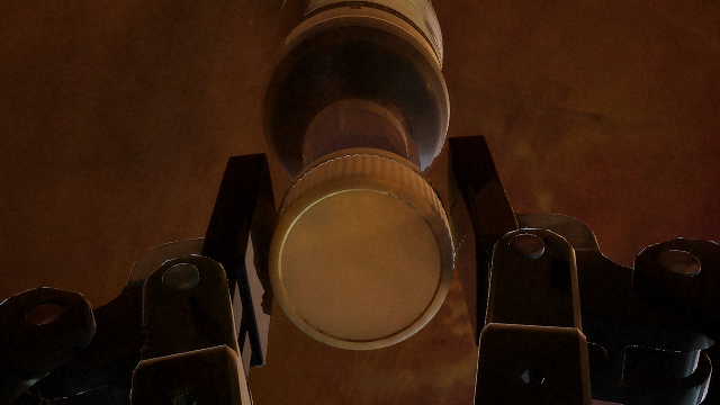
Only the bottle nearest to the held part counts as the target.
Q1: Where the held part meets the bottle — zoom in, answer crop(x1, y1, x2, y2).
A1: crop(140, 40, 460, 360)
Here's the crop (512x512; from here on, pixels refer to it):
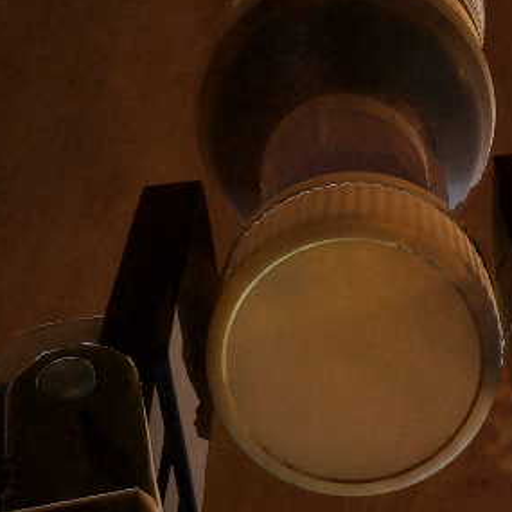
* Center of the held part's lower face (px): [354, 305]
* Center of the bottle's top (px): [353, 231]
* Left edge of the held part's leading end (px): [217, 309]
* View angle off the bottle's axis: 20.7°
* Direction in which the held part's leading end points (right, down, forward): [0.00, -0.30, 0.95]
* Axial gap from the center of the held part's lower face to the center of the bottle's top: 25.4 mm
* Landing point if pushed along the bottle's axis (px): [352, 231]
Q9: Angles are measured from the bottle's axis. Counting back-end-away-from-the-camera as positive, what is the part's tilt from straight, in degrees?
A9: -4.2 degrees
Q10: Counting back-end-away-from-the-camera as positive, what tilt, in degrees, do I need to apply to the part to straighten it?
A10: 4.2 degrees
